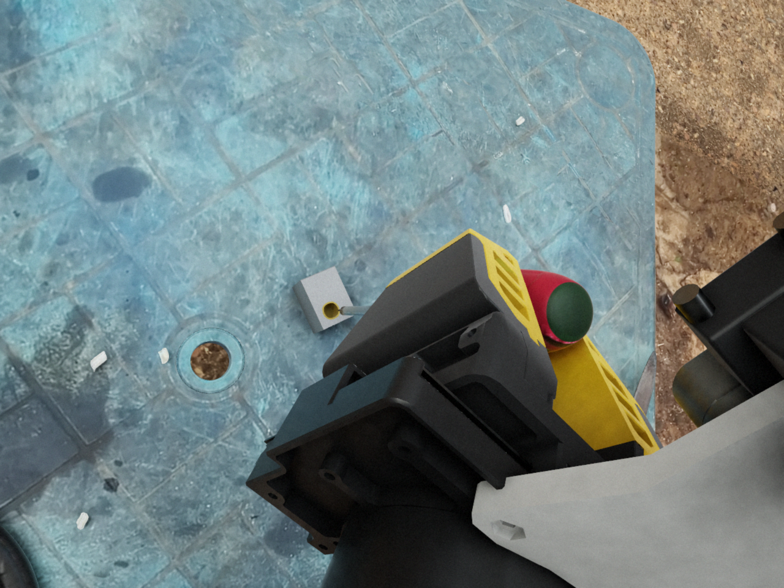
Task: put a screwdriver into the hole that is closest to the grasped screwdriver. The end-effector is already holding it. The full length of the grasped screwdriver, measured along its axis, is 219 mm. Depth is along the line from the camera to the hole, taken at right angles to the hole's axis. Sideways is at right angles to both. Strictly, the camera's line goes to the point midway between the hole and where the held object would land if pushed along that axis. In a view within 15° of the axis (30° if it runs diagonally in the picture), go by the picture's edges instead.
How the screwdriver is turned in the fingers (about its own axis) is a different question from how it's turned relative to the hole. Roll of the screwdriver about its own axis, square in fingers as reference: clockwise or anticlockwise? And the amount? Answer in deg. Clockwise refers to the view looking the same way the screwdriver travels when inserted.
Can't tell exactly from this view: probably between 30° clockwise and 1° clockwise. I'd look again from closer, or from another side.
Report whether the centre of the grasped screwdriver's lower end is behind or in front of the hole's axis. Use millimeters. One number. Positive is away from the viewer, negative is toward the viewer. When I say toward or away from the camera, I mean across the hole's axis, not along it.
1.2
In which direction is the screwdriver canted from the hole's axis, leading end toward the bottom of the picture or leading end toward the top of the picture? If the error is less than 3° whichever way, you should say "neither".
Up
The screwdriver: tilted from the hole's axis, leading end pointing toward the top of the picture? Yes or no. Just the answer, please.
Yes
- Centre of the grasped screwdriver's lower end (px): (340, 310)
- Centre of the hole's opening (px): (331, 310)
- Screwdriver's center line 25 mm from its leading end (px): (353, 310)
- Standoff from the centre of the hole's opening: 14.9 mm
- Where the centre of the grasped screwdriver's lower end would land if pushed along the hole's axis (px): (334, 313)
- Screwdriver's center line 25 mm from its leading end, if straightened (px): (351, 305)
